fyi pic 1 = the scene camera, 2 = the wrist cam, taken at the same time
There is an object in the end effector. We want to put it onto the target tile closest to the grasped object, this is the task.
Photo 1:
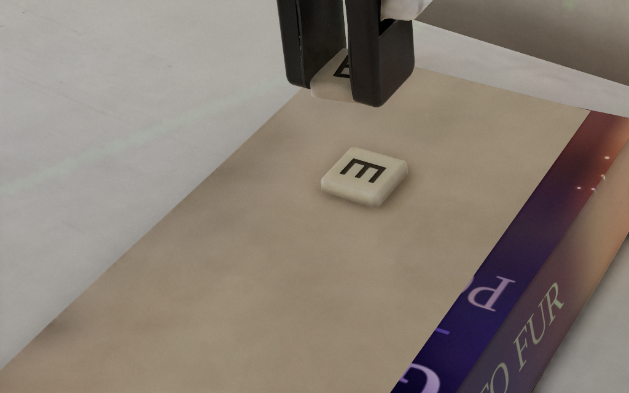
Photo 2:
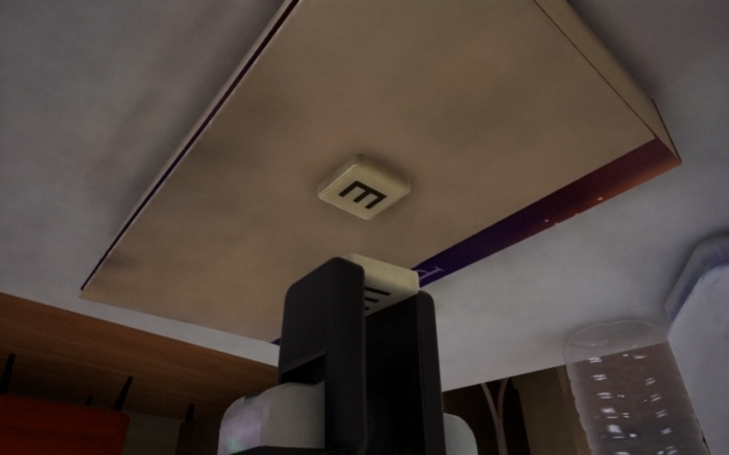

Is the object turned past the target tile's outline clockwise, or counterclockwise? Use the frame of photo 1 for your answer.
counterclockwise
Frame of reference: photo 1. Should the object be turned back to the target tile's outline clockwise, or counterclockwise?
clockwise
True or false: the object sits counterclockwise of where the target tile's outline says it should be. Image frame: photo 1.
True.
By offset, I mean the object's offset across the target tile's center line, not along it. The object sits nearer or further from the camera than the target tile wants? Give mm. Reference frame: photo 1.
Further, 3 mm.
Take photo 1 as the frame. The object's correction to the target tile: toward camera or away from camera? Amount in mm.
Toward camera, 3 mm.
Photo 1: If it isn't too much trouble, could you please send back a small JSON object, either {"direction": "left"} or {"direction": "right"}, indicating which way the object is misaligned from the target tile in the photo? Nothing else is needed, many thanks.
{"direction": "left"}
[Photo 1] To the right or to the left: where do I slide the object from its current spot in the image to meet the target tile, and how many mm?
To the right, 1 mm
